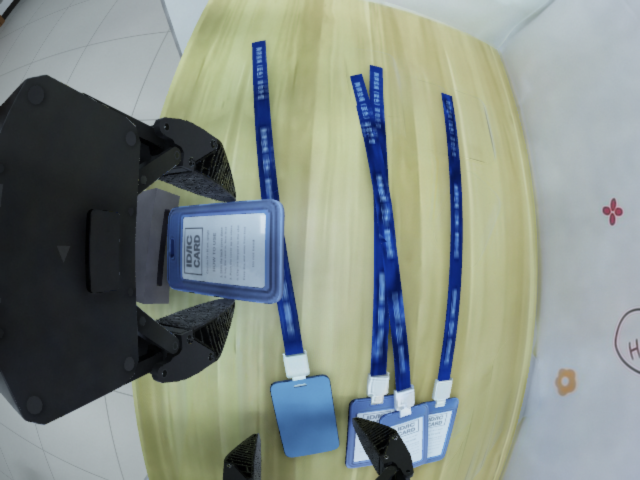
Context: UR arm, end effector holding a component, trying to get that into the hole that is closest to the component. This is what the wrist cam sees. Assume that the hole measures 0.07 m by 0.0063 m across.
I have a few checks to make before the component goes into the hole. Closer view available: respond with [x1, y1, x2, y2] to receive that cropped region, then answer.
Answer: [130, 130, 310, 310]
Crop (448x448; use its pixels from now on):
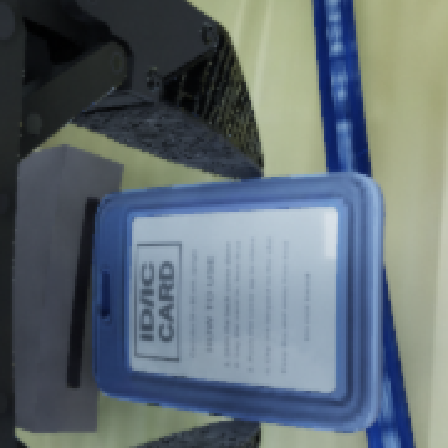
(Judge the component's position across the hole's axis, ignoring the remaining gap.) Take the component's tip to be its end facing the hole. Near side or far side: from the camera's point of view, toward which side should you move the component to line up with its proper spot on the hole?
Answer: Far side
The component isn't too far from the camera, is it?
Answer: No, it isn't.
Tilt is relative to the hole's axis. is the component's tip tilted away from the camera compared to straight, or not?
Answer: no
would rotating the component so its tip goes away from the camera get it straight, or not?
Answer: yes
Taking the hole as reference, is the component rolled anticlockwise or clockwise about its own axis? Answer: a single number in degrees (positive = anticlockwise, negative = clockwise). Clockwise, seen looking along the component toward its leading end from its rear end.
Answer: +6.8
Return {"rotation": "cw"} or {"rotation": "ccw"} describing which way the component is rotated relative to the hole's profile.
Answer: {"rotation": "ccw"}
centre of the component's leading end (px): [96, 294]
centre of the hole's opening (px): [81, 291]
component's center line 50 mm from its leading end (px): [201, 298]
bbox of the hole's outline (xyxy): [66, 195, 100, 389]
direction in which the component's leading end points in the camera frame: [-0.94, -0.01, 0.33]
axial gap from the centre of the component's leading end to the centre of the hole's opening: 15.7 mm
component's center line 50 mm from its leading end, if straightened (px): [193, 298]
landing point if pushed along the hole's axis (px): [71, 293]
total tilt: 4.0°
